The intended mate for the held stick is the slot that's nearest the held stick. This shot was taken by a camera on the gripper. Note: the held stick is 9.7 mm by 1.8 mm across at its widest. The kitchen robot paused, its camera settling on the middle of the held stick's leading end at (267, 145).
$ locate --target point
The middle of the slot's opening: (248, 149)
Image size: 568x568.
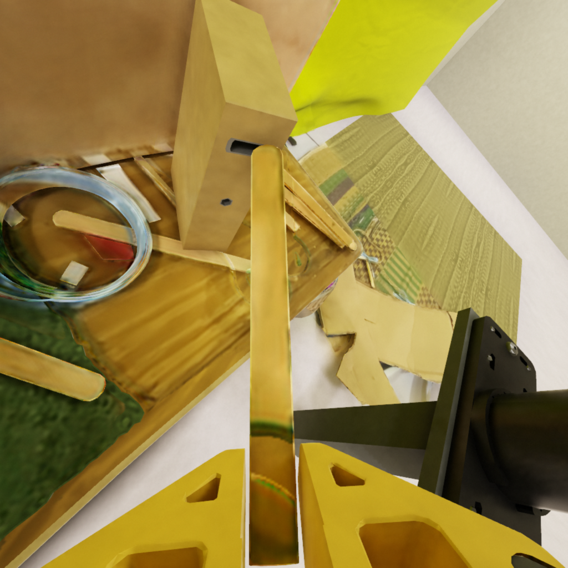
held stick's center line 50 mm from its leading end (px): (269, 303)
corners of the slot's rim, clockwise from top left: (233, 139), (268, 146), (262, 157), (229, 151)
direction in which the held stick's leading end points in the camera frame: [-0.03, -0.95, 0.31]
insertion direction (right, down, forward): [-0.24, -0.92, 0.31]
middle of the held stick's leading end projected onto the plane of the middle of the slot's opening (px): (261, 125)
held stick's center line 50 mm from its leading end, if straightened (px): (310, 297)

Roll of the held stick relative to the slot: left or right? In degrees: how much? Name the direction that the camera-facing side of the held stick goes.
left, 26°

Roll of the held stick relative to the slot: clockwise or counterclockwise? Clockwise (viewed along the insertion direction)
counterclockwise

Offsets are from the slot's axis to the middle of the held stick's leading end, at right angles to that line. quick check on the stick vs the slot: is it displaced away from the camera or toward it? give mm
toward the camera, 8 mm

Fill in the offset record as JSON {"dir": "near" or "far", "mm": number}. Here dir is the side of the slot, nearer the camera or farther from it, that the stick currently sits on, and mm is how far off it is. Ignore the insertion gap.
{"dir": "near", "mm": 8}

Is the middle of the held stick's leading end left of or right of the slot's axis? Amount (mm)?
right, 6 mm

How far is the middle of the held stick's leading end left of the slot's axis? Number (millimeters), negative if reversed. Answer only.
-6

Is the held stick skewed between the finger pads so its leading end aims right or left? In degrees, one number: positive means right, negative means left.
0
